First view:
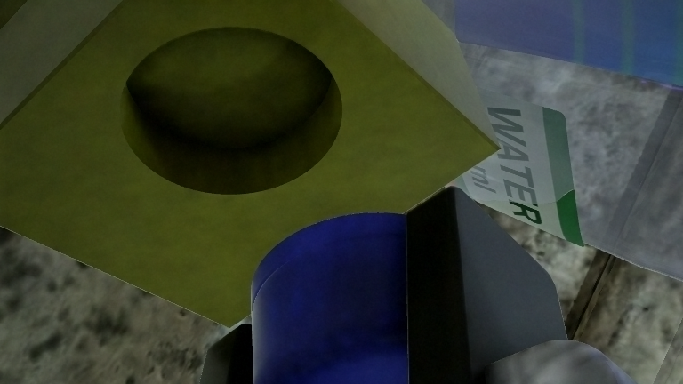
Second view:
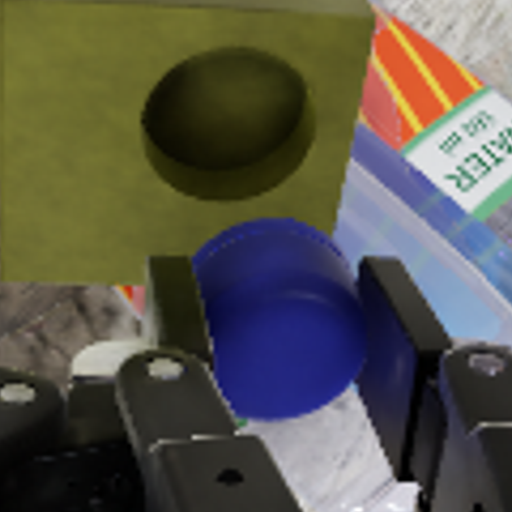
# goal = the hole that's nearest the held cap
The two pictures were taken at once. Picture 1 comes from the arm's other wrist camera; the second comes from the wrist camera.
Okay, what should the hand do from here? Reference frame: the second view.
Swing the held cap's tail end 4 degrees farther from the camera, pivoting on its leading end. Shift the held cap 18 mm closer to the camera. Then push it straight in.
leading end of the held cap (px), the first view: (364, 287)
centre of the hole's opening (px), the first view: (233, 119)
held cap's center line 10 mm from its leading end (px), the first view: (372, 349)
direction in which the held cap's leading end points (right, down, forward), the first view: [-0.09, -0.71, 0.70]
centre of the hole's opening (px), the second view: (229, 127)
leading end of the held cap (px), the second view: (265, 293)
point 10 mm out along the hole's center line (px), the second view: (235, 156)
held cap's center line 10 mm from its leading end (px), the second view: (274, 328)
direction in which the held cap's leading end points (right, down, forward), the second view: [-0.06, -0.52, 0.85]
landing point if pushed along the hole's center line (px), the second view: (246, 207)
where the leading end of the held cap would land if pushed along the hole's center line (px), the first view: (338, 155)
